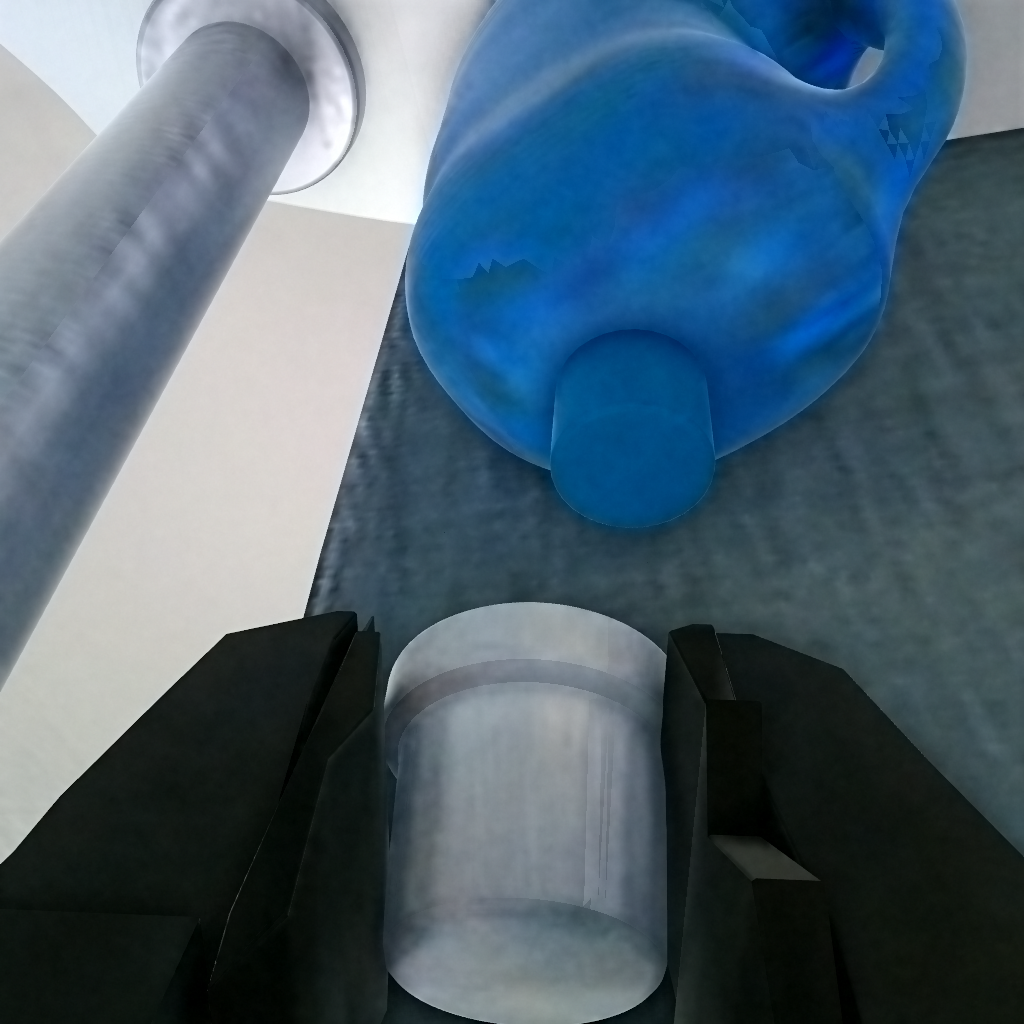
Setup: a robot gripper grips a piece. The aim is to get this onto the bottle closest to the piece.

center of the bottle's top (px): (631, 471)
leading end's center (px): (535, 698)
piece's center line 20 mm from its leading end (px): (524, 924)
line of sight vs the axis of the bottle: 40.7°
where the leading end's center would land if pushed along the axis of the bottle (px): (547, 539)
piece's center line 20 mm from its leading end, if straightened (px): (518, 926)
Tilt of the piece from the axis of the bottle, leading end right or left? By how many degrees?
left, 1.2°
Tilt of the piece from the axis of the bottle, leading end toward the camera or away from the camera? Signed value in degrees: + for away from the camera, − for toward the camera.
1.1
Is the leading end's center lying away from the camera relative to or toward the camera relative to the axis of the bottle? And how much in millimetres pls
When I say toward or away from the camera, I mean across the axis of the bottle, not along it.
away, 9 mm
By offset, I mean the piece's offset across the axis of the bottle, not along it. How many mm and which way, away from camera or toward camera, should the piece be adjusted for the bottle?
9 mm toward the camera.
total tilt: 1.6°
